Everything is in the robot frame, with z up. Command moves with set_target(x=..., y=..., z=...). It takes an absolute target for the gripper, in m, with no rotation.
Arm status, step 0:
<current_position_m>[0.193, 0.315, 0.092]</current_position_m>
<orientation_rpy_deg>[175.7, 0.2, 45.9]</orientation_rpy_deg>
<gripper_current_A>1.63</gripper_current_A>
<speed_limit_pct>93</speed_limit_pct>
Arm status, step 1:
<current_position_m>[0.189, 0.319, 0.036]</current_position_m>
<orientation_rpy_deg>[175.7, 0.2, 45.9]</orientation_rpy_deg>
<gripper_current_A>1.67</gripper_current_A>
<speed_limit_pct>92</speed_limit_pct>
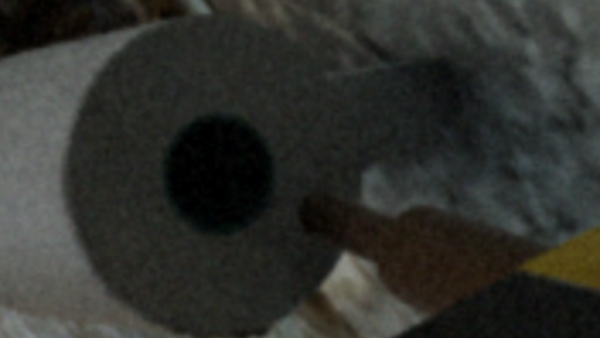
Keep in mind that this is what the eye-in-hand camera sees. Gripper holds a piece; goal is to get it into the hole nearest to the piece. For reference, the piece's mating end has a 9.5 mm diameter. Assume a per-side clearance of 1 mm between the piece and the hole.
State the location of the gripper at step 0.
[0.193, 0.315, 0.092]
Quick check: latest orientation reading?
[175.7, 0.2, 45.9]
